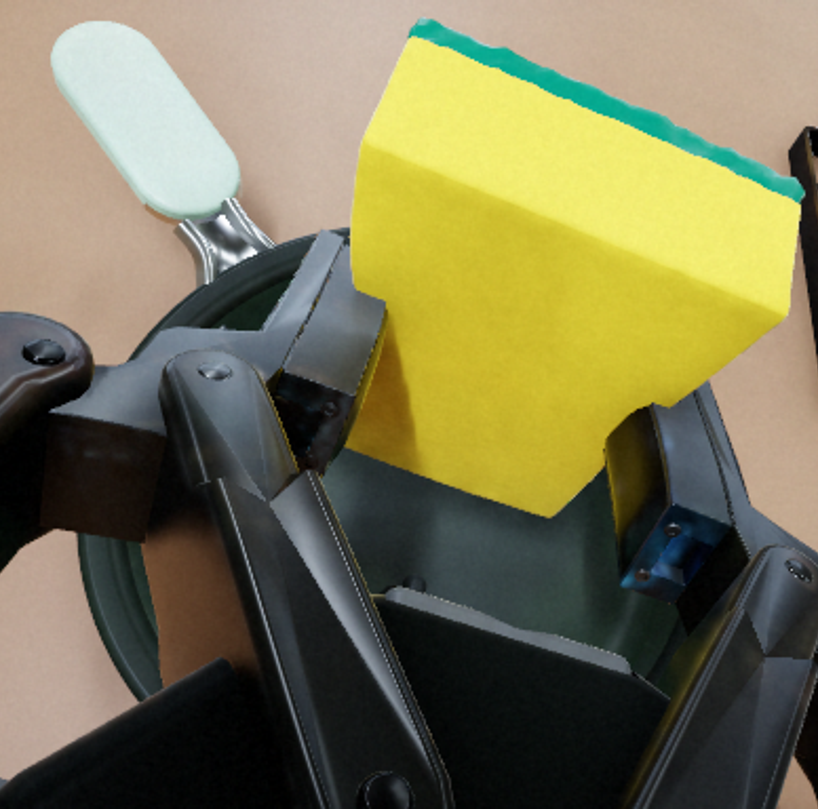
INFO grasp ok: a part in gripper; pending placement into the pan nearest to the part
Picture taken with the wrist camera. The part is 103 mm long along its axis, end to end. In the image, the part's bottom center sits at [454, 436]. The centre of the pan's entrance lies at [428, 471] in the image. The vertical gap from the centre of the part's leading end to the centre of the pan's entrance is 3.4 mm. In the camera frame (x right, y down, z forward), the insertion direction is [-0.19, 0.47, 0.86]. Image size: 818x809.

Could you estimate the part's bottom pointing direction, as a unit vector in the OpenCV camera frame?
[-0.30, 0.42, 0.85]
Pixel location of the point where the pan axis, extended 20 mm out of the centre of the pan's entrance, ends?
[438, 438]
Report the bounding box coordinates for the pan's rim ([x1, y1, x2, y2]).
[101, 237, 709, 802]
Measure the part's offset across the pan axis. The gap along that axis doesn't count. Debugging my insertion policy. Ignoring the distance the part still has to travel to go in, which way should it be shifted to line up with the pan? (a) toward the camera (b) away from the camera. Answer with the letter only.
a
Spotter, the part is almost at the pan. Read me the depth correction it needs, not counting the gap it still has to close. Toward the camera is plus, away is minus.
+10.2 mm
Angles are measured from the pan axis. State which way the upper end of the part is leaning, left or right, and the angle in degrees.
Right, 7 degrees
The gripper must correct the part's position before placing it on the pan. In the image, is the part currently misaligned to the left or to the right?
To the right
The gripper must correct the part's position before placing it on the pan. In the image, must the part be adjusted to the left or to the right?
To the left
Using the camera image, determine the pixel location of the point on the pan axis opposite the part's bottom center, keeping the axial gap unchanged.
[429, 466]
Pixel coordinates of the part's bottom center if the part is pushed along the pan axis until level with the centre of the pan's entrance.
[452, 442]
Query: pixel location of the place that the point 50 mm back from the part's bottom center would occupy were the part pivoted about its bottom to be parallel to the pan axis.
[490, 331]
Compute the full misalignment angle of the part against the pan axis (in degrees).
7°
